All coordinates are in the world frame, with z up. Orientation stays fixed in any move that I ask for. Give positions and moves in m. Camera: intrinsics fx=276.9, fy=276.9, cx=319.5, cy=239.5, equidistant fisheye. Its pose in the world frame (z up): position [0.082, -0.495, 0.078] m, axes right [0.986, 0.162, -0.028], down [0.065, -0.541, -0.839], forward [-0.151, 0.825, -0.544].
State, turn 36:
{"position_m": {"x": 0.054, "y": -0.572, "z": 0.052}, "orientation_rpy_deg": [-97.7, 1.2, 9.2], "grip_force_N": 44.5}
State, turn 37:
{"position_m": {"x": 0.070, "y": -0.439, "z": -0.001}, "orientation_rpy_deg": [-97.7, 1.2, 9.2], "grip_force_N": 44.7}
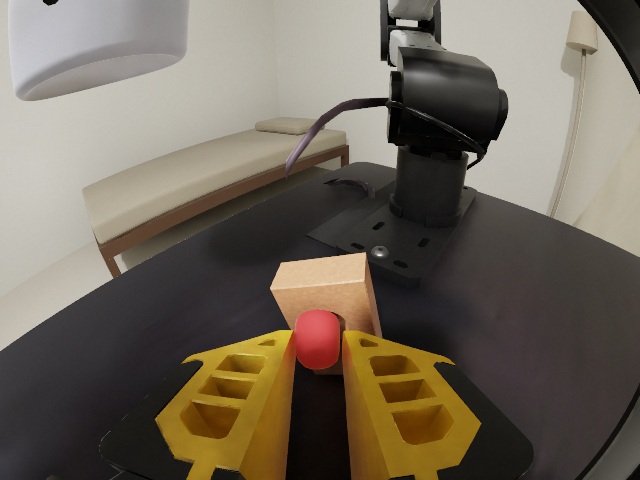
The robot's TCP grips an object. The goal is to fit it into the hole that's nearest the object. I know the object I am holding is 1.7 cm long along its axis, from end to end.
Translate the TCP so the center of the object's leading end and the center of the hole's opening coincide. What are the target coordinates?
{"x": 0.072, "y": -0.437, "z": -0.005}
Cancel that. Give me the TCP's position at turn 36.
{"x": 0.054, "y": -0.572, "z": 0.052}
